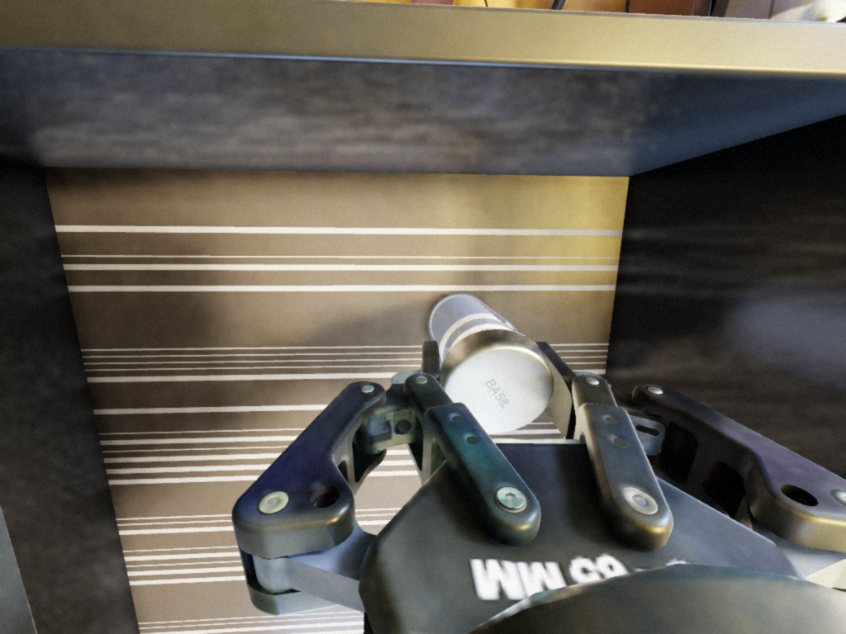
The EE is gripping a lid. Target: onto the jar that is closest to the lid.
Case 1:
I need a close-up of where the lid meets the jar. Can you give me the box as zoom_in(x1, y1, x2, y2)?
zoom_in(390, 270, 570, 450)
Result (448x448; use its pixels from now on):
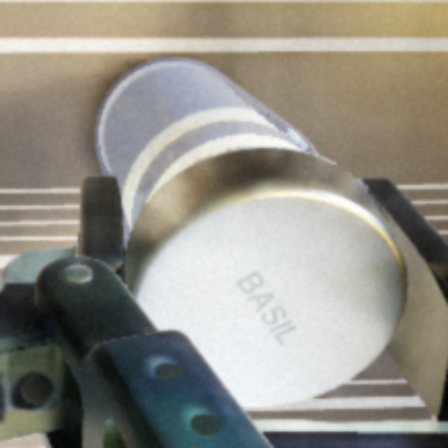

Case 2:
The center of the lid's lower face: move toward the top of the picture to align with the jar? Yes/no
no

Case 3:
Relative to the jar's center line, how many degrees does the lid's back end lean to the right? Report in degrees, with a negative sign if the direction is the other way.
-2.3

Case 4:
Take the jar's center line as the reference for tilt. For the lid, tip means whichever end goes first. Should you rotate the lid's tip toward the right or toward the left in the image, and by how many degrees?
Toward the left, 2.3°

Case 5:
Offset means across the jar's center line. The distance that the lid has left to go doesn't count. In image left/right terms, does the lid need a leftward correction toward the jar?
No

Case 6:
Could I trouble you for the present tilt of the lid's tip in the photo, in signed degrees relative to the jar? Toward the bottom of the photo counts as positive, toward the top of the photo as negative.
-15.1°
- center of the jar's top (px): [228, 216]
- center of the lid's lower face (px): [253, 257]
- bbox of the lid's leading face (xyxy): [124, 145, 382, 354]
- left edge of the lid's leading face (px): [124, 256]
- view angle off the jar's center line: 22.6°
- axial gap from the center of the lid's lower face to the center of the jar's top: 24.2 mm
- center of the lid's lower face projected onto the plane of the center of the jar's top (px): [223, 212]
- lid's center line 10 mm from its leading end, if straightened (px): [268, 279]
